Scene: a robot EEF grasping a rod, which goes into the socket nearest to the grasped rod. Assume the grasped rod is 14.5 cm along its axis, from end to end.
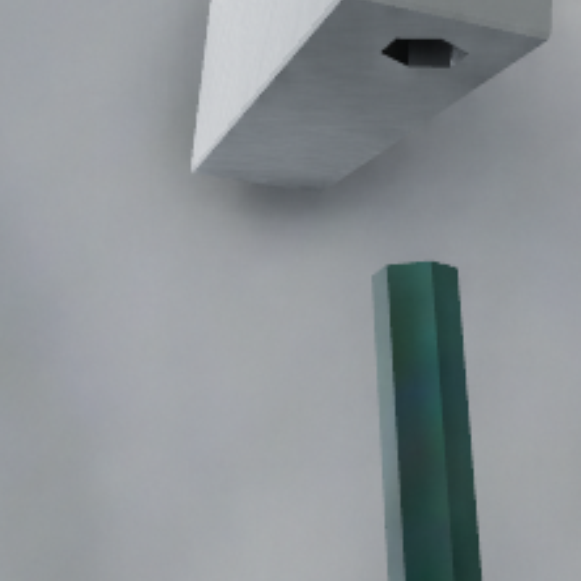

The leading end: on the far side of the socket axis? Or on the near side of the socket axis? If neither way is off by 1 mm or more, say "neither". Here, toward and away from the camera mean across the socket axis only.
neither

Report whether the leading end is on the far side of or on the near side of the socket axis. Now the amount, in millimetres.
far side, 0.4 mm

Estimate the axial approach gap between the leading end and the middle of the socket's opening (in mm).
21.2 mm

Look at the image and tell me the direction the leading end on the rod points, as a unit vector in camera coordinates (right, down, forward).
[-0.06, -0.95, 0.31]

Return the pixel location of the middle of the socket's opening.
(424, 53)

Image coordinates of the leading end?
(414, 271)

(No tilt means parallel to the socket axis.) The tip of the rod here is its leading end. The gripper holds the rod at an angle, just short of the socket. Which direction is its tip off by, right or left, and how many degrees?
Left, 7 degrees

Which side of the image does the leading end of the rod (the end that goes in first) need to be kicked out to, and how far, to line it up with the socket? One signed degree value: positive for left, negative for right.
-7°

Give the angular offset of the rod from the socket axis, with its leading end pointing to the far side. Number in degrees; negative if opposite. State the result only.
4

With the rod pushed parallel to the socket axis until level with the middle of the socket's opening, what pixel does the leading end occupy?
(428, 54)

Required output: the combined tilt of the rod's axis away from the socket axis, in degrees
8°
